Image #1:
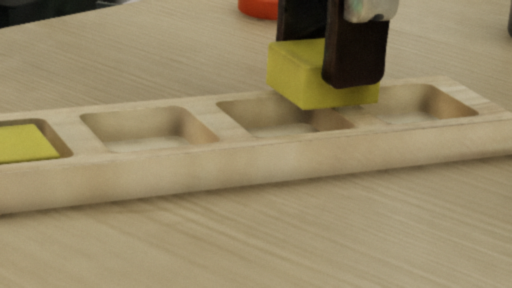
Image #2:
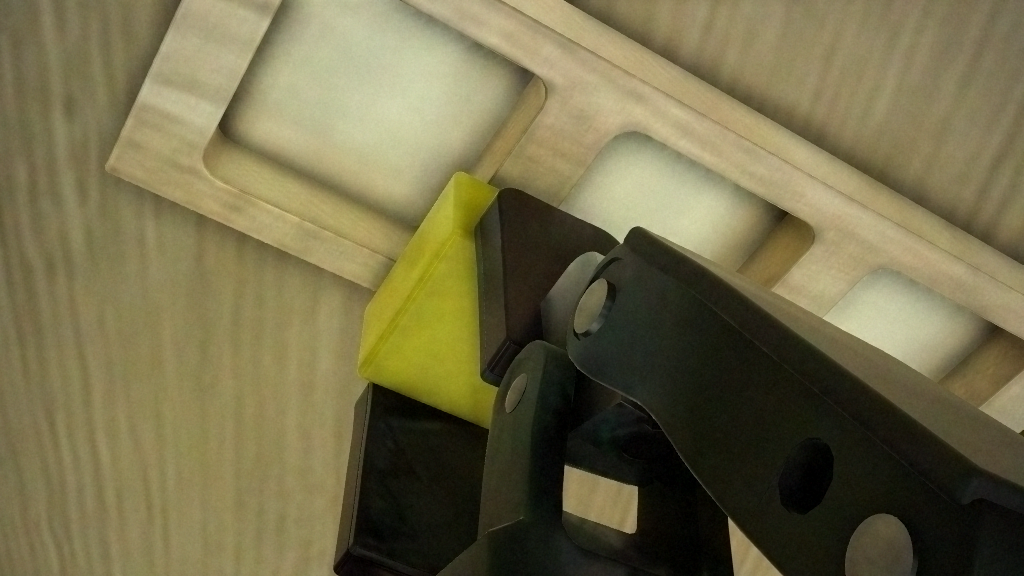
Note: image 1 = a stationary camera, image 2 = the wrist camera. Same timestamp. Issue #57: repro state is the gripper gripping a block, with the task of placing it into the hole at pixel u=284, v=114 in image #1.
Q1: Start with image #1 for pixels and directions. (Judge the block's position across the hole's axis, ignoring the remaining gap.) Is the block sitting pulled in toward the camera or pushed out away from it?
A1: Pushed out away from the camera, 22.6 mm.

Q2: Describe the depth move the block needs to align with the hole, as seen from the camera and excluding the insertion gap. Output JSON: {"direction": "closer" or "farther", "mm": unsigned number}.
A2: {"direction": "closer", "mm": 22.6}

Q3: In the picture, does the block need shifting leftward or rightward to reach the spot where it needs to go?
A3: It needs shifting leftward.

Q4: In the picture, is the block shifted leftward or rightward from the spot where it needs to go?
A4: It's shifted rightward.
